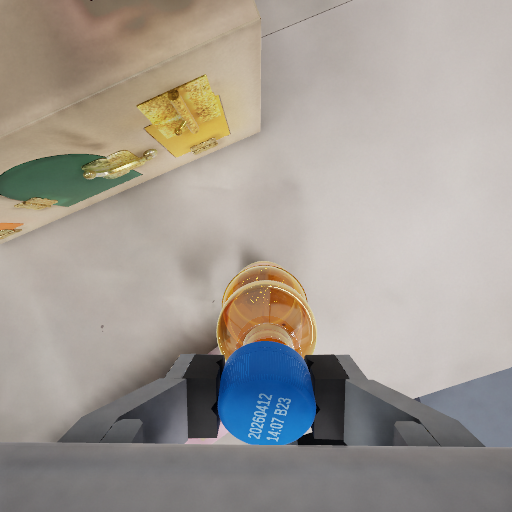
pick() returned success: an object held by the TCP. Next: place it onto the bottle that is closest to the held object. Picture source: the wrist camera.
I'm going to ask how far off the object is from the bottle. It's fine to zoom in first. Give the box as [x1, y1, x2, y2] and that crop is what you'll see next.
[150, 250, 360, 460]
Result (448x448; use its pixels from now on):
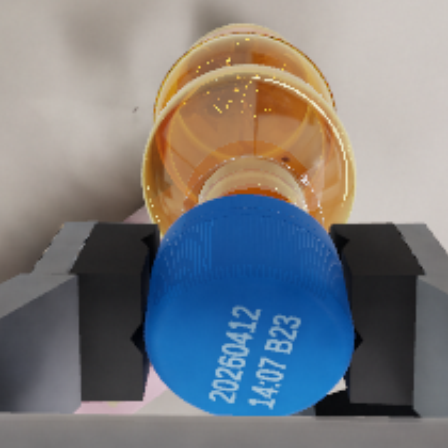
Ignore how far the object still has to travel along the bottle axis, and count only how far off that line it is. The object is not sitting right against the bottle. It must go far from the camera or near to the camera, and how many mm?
Far from the camera, by 11 mm.
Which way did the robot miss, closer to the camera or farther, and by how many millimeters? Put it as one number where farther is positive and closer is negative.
-11 mm
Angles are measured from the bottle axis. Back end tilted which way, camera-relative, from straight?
Away from the camera.
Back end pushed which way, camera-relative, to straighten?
Toward the camera.
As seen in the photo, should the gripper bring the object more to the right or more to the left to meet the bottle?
It should bring it more to the right.
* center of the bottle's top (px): [252, 233]
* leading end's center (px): [247, 267]
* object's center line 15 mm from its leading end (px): [248, 359]
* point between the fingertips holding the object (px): [243, 260]
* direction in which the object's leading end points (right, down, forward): [0.02, -0.32, 0.95]
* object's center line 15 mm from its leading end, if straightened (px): [249, 335]
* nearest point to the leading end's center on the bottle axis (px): [259, 337]
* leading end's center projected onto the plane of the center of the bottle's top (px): [243, 182]
